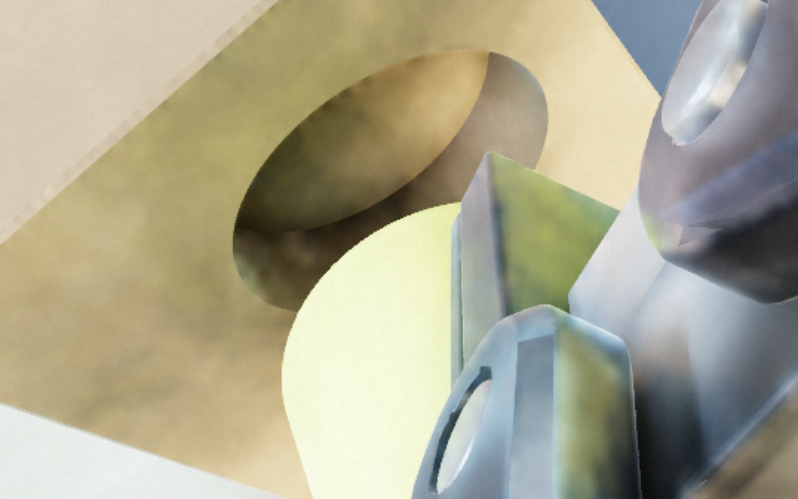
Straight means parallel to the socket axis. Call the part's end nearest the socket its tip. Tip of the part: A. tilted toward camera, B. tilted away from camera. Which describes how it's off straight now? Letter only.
B
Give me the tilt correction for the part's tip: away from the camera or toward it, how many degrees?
Toward the camera, 24°
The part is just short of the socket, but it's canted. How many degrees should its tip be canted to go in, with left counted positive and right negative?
+3°
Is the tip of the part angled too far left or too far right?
Too far right
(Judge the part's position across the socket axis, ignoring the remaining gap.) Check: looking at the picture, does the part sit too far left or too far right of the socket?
Too far left
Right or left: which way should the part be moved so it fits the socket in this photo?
right
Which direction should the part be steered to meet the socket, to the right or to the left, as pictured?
It should be steered to the right.
